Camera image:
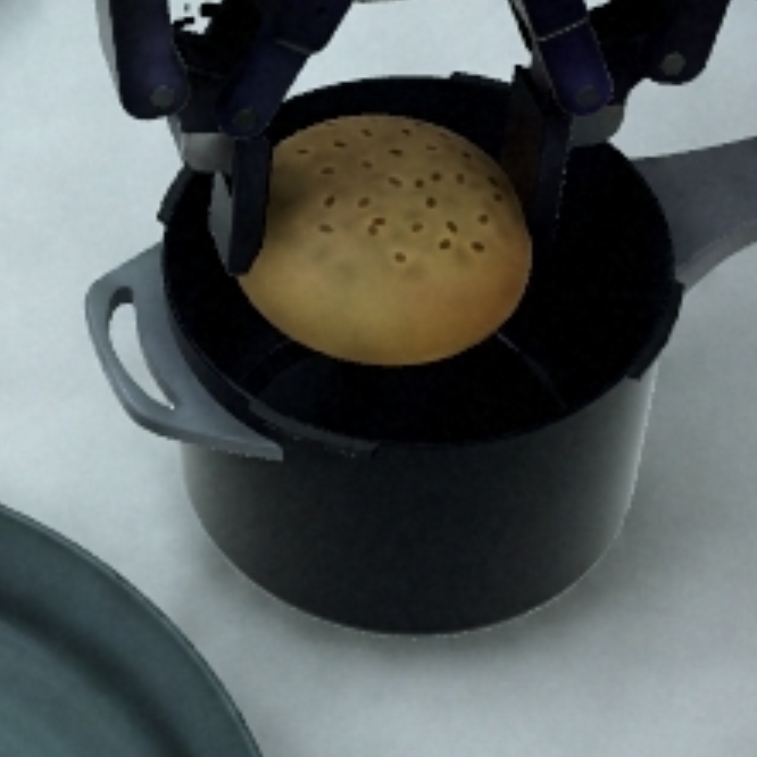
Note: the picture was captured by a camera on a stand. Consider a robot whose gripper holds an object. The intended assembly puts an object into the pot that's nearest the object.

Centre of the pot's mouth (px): (415, 252)
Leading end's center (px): (379, 253)
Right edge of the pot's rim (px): (668, 263)
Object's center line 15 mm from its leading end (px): (387, 206)
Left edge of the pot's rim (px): (168, 242)
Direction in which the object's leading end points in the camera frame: [-0.03, 0.68, 0.73]
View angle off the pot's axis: 42.5°
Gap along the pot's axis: 4.0 mm
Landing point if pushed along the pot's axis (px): (378, 265)
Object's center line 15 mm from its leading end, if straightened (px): (380, 207)
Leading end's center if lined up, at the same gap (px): (416, 240)
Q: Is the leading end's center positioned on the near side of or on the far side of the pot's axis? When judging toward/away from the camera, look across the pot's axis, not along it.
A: Near side
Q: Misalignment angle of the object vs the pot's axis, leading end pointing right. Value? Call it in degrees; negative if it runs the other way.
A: -5.5
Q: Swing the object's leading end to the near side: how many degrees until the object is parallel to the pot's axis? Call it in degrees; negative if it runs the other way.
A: -1.2
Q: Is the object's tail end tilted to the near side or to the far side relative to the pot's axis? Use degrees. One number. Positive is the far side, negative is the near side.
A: 1.2
